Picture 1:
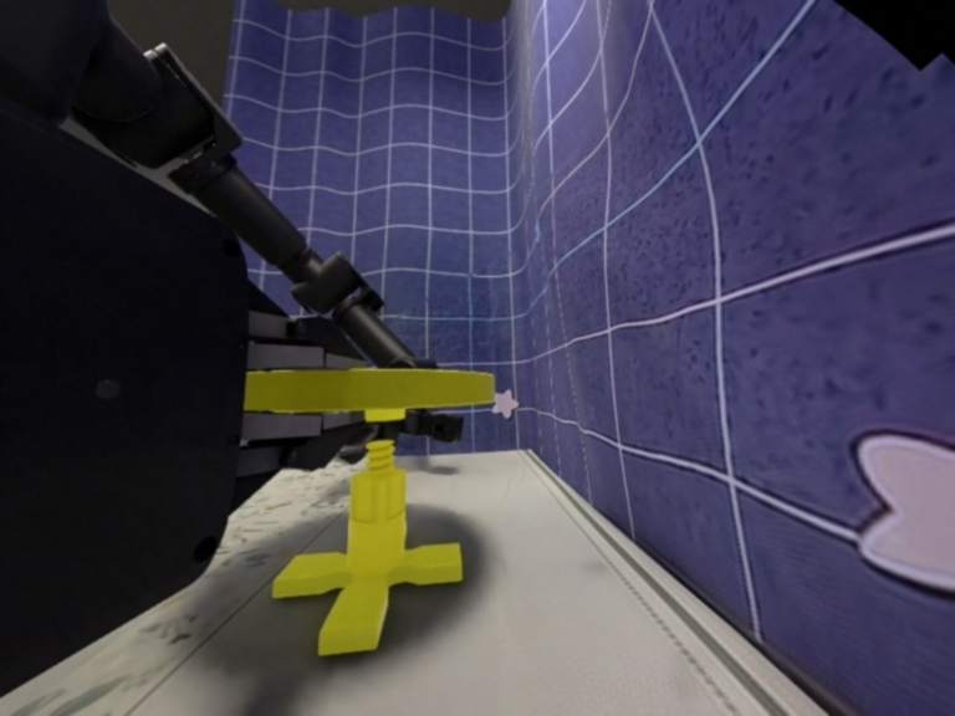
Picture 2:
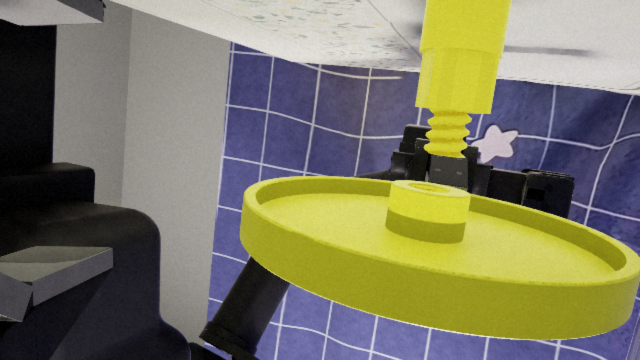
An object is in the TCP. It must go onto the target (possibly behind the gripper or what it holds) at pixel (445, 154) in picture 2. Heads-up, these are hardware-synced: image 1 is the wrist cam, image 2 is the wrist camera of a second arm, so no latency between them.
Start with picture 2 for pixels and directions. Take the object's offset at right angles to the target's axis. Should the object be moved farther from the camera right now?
Yes

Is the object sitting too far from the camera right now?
No

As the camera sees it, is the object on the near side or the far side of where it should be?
the near side

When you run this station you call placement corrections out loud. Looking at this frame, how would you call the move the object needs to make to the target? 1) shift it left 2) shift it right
2

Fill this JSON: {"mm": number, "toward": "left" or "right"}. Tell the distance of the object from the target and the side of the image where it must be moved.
{"mm": 5.0, "toward": "right"}
